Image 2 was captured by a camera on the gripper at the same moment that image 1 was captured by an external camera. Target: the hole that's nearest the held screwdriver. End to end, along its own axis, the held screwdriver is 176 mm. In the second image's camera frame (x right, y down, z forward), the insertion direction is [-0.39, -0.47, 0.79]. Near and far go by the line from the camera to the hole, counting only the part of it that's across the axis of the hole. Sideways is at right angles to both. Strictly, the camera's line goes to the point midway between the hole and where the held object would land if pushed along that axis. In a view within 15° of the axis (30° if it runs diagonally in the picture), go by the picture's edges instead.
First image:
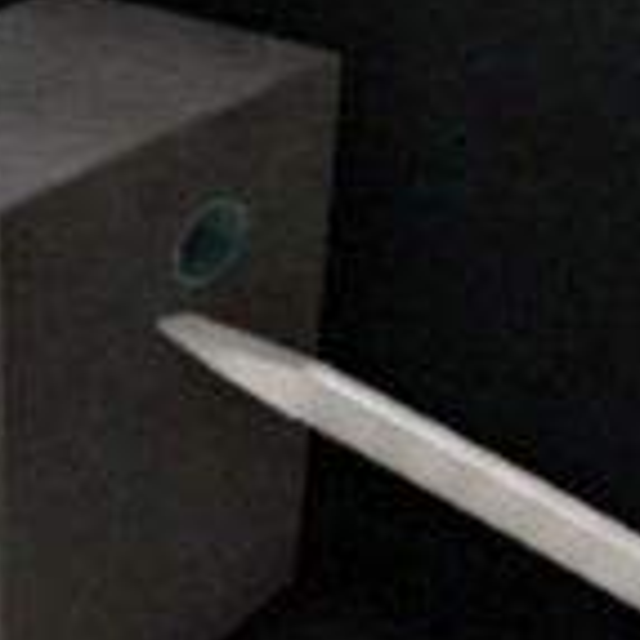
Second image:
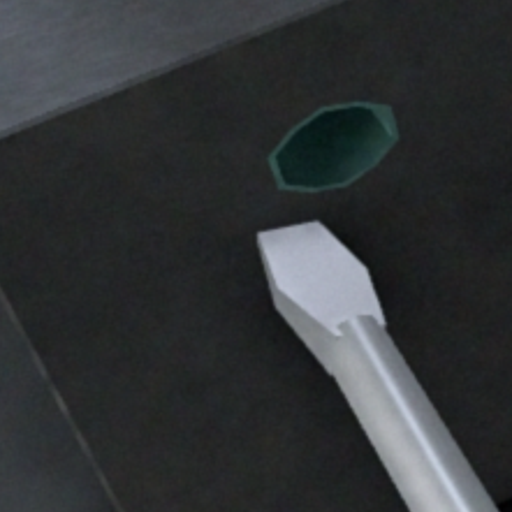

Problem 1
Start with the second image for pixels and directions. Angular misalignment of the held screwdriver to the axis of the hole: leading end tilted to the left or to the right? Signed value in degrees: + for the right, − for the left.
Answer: -0.5
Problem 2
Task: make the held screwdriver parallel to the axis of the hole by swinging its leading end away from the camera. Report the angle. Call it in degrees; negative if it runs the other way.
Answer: 9.7
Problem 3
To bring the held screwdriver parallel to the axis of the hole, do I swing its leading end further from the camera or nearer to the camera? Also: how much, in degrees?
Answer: 9.7° further
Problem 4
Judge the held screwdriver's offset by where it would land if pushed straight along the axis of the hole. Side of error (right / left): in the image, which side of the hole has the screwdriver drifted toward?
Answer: Left
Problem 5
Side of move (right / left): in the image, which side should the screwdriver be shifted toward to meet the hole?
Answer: Right
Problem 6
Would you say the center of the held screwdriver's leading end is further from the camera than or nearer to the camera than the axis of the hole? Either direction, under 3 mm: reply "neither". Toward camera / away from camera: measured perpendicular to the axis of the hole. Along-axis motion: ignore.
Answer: Further
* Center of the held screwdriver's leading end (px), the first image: x=174, y=321
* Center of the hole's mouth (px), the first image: x=210, y=241
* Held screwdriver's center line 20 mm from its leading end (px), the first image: x=374, y=425
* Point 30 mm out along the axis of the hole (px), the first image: x=522, y=350
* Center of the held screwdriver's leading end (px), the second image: x=287, y=230
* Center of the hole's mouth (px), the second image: x=334, y=147
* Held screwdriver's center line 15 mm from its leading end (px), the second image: x=363, y=358
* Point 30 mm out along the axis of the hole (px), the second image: x=491, y=377
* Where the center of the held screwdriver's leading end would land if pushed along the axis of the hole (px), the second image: x=285, y=227
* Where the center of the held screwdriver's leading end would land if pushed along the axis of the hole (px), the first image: x=168, y=319
